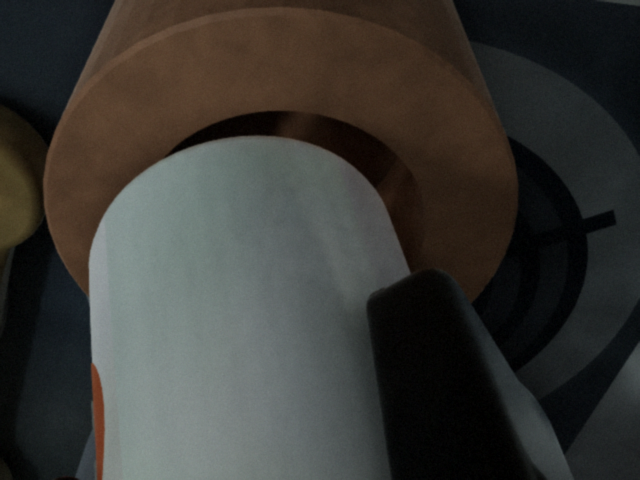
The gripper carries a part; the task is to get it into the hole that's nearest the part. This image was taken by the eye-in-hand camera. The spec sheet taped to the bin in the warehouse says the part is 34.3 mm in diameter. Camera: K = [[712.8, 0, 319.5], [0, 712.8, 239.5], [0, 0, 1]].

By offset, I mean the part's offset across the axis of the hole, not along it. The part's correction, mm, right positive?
4.7 mm

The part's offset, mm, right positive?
-4.7 mm

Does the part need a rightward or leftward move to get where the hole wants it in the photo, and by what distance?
Rightward, 4.7 mm

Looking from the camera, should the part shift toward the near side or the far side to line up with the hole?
Far side

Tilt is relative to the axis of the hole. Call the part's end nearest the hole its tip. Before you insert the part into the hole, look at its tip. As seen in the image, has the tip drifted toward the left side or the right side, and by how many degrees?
The left side, 11 degrees

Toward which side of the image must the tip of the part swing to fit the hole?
Right

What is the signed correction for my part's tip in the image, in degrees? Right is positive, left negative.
11°
